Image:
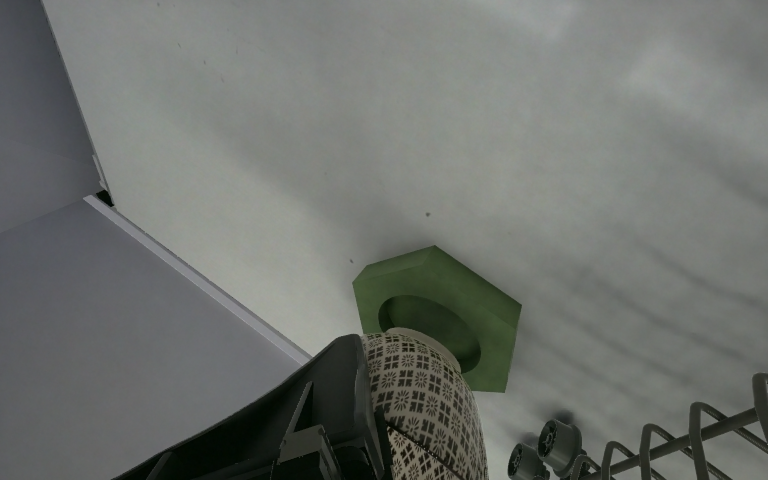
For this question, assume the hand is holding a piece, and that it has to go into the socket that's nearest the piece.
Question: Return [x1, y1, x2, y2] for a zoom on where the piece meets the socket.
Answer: [290, 200, 560, 470]
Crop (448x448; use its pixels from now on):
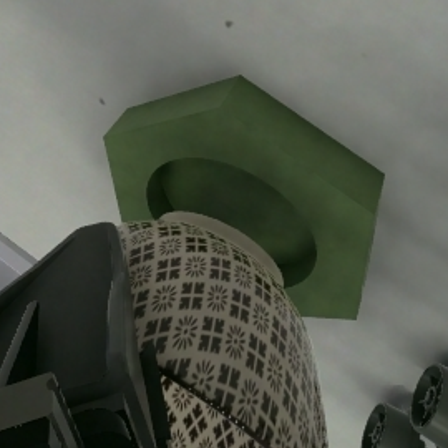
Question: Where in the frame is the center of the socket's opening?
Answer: (225, 227)
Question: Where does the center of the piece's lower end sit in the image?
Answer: (217, 255)
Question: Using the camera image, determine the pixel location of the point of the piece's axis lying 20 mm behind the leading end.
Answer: (195, 301)
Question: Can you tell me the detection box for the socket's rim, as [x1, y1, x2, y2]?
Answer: [146, 158, 316, 289]
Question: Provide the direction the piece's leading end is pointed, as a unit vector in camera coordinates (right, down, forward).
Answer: [0.47, -0.62, 0.63]
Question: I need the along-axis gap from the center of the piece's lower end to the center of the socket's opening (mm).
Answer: 20.8 mm
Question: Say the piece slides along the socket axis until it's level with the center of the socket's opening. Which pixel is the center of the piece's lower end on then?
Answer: (236, 216)
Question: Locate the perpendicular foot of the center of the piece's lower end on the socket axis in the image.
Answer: (206, 265)
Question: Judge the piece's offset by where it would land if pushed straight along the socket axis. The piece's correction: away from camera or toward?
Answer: Away from the camera.
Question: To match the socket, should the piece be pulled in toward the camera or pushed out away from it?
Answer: Pushed out
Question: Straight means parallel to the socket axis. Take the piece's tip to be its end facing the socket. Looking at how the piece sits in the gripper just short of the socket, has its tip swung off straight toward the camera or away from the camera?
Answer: Its tip has swung 6° toward the camera.
